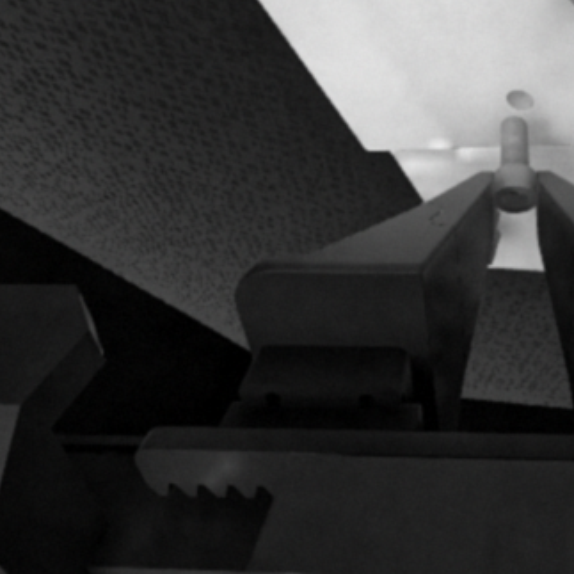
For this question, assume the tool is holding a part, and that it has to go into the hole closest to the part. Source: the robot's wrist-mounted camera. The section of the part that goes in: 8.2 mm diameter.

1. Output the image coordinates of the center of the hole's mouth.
(520, 100)

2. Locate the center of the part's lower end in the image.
(514, 125)

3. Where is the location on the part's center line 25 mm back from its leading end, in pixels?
(515, 190)

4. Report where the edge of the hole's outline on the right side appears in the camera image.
(533, 105)

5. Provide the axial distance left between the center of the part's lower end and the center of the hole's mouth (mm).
12.9 mm

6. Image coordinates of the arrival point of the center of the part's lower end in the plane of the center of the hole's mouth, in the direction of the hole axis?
(523, 96)

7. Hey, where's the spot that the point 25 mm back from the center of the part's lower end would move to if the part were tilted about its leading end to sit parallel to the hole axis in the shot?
(493, 189)

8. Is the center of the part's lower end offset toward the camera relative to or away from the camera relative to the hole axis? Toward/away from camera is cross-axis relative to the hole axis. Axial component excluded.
Toward

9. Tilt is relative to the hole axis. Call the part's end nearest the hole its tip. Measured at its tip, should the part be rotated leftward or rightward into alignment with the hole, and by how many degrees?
Rightward, 13.7°

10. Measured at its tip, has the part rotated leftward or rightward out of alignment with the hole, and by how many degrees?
Leftward, 13.7°

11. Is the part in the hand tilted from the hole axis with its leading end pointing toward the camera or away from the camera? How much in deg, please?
Away, 4.1°

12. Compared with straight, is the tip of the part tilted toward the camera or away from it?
The tip is tilted 4.1° away from the camera.

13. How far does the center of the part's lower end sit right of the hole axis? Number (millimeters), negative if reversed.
+0.6

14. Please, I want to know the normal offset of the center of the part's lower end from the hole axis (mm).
2.3 mm
